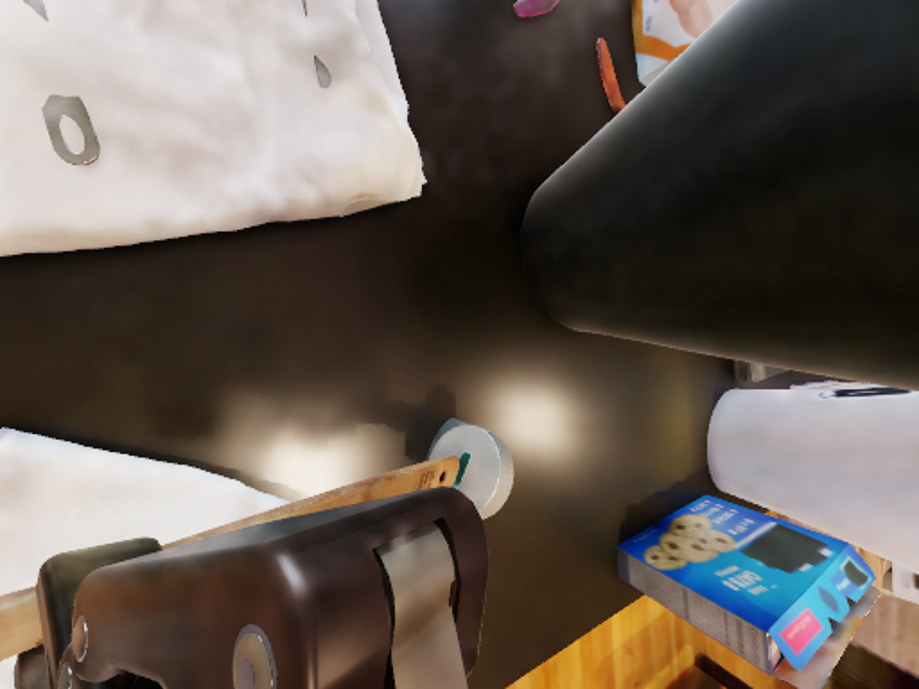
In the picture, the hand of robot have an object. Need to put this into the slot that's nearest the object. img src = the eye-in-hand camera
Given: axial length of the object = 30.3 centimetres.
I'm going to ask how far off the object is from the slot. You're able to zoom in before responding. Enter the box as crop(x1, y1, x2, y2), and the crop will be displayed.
crop(390, 370, 570, 550)
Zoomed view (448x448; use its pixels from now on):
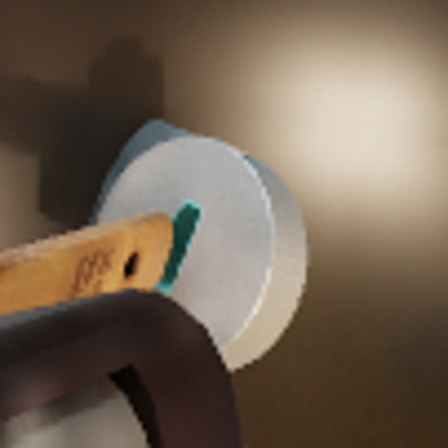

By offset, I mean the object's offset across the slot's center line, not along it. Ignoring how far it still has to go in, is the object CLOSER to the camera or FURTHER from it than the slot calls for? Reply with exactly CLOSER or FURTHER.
FURTHER

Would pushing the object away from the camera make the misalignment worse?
Yes

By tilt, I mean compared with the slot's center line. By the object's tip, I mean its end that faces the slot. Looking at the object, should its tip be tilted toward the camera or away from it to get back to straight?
toward

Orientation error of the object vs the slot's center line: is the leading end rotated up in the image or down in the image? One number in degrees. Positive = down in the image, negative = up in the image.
-17

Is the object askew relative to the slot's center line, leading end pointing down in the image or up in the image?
Up

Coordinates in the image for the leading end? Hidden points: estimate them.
(160, 247)

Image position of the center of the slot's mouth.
(175, 245)

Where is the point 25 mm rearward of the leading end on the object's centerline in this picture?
(111, 265)

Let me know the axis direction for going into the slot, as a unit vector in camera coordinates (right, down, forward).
[0.57, 0.42, 0.71]

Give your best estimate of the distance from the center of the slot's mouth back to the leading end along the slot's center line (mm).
1.9 mm

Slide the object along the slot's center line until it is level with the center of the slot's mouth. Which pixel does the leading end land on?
(164, 248)

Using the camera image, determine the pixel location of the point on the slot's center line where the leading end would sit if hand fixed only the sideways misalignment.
(171, 243)
